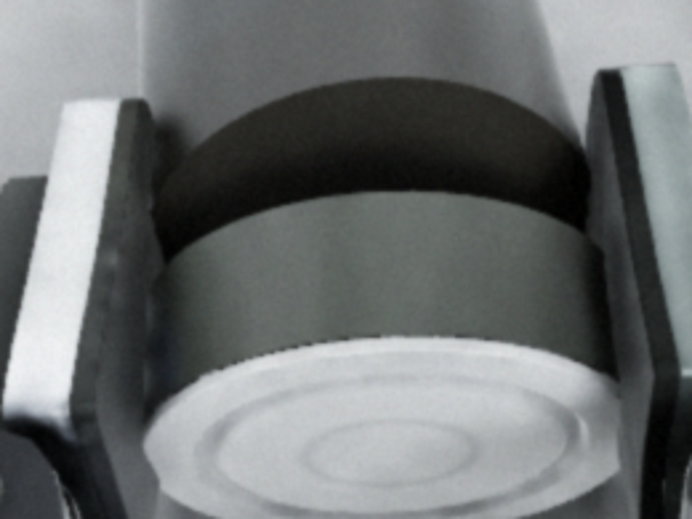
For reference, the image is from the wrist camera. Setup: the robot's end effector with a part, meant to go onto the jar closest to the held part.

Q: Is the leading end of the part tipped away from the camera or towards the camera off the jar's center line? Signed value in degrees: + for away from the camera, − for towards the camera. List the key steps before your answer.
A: Leading end at [383, 317]
10 mm back along its center line: [389, 424]
If it were straight, that would be at [398, 411]
The difference has a component of 13.6 px away from the camera
At about 6.92 px/mm, that's 13.6 / 6.92 = 2.0 mm
Its rear end leans asin(2.0 / 10) = 12° that way, so its leading end points towards the camera
Answer: -12
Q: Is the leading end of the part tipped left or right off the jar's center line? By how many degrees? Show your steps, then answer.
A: Leading end at [383, 317]
10 mm back along its center line: [389, 424]
If it were straight, that would be at [398, 411]
The difference has a component of 10.8 px left
At about 12.16 px/mm, that's 10.8 / 12.16 = 0.9 mm
Its rear end leans asin(0.9 / 10) = 5° that way, so its leading end points right
Answer: right, 5°
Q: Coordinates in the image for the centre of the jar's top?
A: [372, 250]
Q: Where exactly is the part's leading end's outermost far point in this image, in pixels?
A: [401, 410]
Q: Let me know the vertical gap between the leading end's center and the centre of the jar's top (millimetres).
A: 7.2 mm
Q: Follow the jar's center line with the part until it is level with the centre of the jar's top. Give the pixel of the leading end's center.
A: [373, 254]
